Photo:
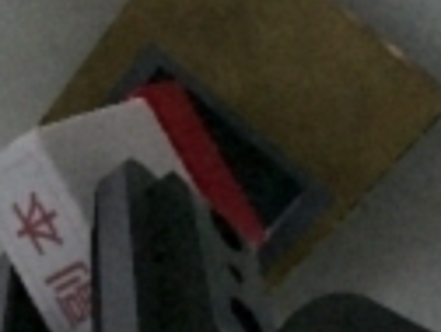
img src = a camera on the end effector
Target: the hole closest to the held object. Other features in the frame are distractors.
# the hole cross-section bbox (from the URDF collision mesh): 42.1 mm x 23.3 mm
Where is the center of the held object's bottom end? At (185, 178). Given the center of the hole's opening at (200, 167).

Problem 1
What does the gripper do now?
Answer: Roll the held object 19 deg anticlockwise, as seen from its rear end. Then slide it straight in.
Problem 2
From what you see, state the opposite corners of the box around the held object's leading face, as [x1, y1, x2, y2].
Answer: [107, 79, 268, 275]
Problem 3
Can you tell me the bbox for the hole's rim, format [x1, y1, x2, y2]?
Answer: [98, 64, 310, 268]
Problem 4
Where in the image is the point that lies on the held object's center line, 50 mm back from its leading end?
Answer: (95, 235)
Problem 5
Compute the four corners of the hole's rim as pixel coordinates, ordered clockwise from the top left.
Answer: (160, 64), (310, 192), (240, 268), (98, 143)
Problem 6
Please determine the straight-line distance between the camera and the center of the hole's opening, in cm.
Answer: 17.7 cm
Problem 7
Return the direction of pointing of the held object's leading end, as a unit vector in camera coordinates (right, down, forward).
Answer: [0.34, -0.14, 0.93]
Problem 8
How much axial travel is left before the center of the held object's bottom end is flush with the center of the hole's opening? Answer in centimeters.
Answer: Unclear from this far: probably 0 to 1.4 cm. A closer look would help.
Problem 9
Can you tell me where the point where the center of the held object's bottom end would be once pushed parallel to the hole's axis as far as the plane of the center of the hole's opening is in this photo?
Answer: (199, 168)
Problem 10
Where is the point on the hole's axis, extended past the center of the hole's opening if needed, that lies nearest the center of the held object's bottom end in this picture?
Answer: (187, 177)
